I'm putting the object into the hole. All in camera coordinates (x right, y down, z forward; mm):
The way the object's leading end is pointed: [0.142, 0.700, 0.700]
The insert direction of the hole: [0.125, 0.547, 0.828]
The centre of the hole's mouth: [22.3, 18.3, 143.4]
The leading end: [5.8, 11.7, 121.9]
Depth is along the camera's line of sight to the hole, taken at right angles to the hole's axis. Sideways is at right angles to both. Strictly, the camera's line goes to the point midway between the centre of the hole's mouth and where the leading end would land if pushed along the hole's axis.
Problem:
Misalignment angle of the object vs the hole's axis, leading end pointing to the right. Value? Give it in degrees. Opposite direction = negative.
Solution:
1
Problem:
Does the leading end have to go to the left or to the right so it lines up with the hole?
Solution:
right
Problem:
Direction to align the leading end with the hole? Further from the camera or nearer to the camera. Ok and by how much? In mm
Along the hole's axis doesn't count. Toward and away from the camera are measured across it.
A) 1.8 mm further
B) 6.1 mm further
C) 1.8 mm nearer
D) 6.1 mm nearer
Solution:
B
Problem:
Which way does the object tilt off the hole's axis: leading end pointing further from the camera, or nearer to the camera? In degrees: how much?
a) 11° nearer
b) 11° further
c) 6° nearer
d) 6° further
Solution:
a
